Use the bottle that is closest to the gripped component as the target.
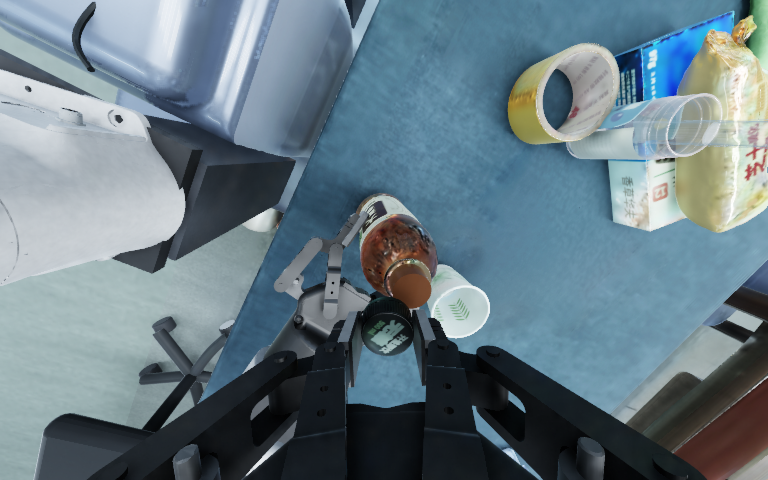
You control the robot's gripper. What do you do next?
Tilt the gripped component's tail end 5° to the right and 3° further from the camera, pivoting on its leading end. Move the gripped component 19 mm to the right and 10 mm nearer to the camera. Then guide it straight on.
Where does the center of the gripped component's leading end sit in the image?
x=386, y=318
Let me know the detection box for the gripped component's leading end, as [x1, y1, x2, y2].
[362, 296, 411, 339]
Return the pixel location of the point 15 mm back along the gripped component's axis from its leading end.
x=387, y=334
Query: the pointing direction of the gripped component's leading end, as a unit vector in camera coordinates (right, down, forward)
[0.01, -0.29, 0.96]
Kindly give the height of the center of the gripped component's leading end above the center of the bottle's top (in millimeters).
6 mm
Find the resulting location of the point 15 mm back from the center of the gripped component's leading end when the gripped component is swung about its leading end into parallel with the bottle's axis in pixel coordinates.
x=389, y=334
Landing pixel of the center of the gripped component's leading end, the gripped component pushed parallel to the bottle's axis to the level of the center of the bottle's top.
x=386, y=312
